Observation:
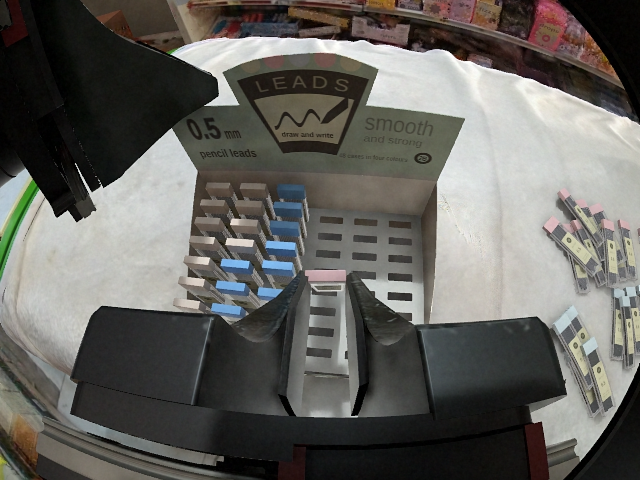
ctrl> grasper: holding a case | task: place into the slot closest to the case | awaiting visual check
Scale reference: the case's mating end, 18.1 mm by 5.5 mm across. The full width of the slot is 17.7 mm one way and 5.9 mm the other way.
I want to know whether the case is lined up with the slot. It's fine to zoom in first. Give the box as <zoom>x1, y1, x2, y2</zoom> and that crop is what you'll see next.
<zoom>280, 220, 380, 320</zoom>
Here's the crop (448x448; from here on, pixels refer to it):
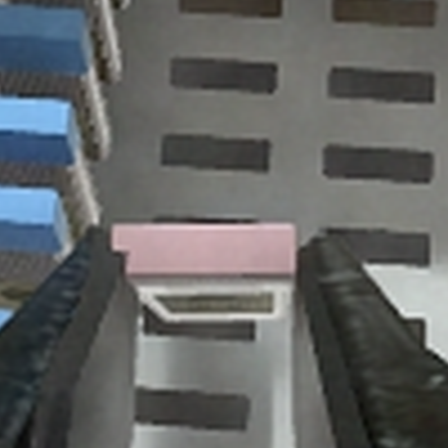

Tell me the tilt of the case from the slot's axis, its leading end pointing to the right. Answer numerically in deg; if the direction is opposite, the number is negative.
1.8

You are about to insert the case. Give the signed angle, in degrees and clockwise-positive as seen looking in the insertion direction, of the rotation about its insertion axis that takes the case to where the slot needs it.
+5.0°

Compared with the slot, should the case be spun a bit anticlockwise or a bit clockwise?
clockwise

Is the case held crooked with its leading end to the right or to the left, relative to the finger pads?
right

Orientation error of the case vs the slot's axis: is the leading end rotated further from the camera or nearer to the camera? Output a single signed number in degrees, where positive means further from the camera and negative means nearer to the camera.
13.3

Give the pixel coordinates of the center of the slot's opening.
(199, 320)

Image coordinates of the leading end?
(225, 302)

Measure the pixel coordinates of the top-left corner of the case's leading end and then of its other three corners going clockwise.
(164, 285), (285, 284), (286, 320), (164, 321)

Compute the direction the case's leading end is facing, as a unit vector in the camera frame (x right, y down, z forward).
[0.06, 0.22, 0.97]

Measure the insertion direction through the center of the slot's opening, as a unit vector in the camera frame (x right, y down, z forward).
[0.05, 0.44, 0.90]

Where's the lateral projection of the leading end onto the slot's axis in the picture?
(197, 305)

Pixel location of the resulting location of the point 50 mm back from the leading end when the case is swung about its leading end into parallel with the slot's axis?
(215, 172)

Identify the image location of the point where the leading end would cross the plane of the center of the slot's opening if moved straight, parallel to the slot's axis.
(226, 318)
